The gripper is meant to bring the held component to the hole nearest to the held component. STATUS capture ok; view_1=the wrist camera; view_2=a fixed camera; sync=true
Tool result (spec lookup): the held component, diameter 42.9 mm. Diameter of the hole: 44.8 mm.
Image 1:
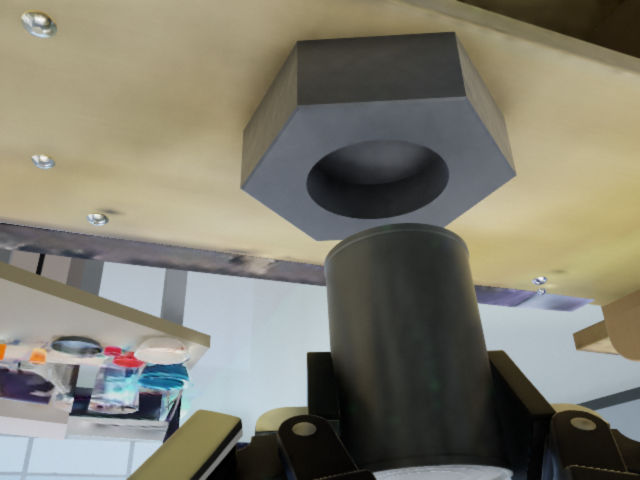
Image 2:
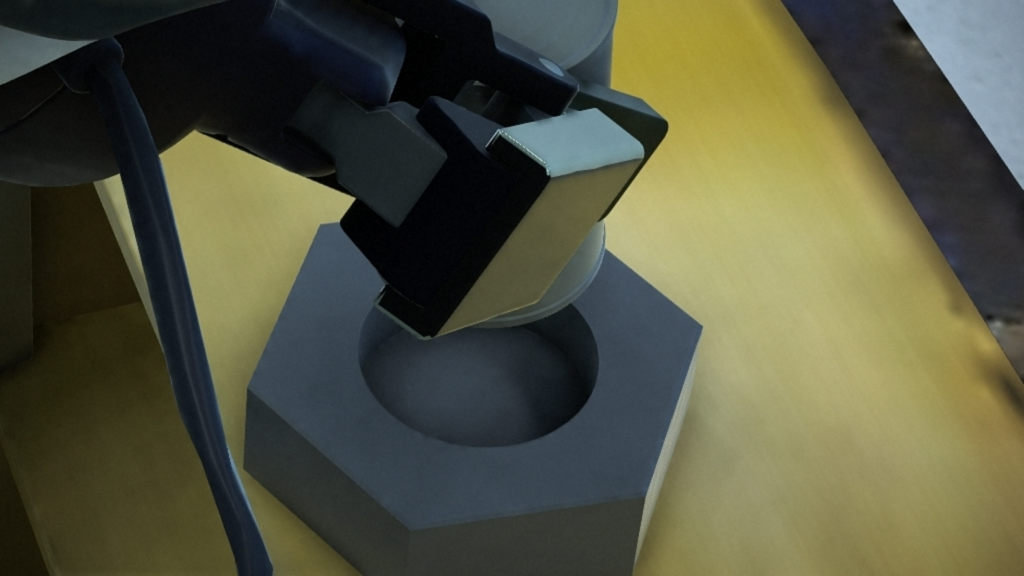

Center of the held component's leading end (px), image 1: (395, 262)
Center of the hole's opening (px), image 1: (377, 183)
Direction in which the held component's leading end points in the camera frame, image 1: [-0.04, -0.85, 0.52]
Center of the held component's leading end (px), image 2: (486, 238)
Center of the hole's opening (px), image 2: (478, 354)
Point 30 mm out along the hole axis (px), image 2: (491, 244)
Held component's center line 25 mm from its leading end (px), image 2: (488, 144)
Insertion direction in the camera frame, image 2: [-0.09, 0.67, 0.74]
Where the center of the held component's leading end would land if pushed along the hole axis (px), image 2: (475, 335)
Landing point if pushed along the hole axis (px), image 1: (388, 187)
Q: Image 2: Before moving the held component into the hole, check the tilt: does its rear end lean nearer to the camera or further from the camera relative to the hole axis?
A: Nearer
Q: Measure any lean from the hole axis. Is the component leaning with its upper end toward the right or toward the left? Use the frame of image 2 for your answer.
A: Its upper end is leaning toward the left.
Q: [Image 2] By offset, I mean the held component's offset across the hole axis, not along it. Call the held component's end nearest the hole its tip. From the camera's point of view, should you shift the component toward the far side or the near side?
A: The near side
